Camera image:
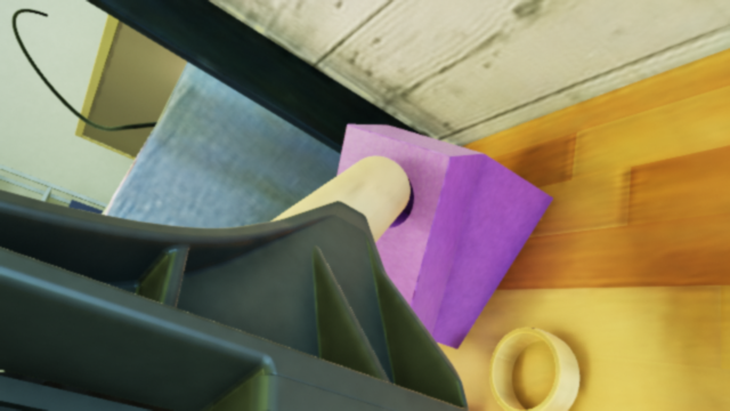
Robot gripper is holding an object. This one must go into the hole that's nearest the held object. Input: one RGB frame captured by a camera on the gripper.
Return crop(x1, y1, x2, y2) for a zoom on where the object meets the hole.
crop(290, 100, 460, 270)
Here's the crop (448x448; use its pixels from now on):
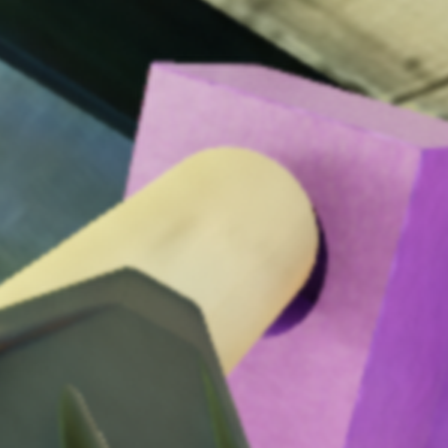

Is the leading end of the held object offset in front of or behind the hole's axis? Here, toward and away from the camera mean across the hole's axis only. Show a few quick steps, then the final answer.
Leading end at (234, 231), hole at (251, 253)
Gap along the axis ≈ 9.7 mm
Pushed straight in, it lands at (264, 226)
Its miss has a component of 17.5 px toward the viewer
Scale that way ≈ 4.84 px/mm
Offset = 17.5 / 4.84 = 3.6 mm
Answer: in front

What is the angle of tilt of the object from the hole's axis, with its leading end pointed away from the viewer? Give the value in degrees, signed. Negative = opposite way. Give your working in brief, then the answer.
Leading end at (234, 231)
20 mm back along its center line: (193, 268)
If it were straight, that would be at (166, 242)
The difference has a component of 18.6 px toward the viewer
At about 5.24 px/mm, that's 18.6 / 5.24 = 3.5 mm
Its tail end leans asin(3.5 / 20) = 10° that way, so its leading end points away from the viewer
Answer: 10

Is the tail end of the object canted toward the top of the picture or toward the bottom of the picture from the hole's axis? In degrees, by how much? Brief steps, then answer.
Leading end at (234, 231)
20 mm back along its center line: (193, 268)
If it were straight, that would be at (166, 242)
The difference has a component of 30.3 px toward the bottom of the picture
At about 6.46 px/mm, that's 30.3 / 6.46 = 4.7 mm
Its tail end leans asin(4.7 / 20) = 14° that way, so its leading end points toward the top of the picture
Answer: 14 degrees down

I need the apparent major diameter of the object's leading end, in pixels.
174

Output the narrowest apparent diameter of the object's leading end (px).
156

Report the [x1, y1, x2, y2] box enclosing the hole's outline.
[181, 167, 327, 337]

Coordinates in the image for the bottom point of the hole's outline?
(267, 338)

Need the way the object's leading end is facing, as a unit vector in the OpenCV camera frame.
[0.35, -0.32, 0.88]

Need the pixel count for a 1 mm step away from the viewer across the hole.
4.8

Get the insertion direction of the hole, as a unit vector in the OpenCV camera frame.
[0.56, -0.12, 0.82]

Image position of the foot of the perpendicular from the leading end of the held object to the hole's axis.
(222, 259)
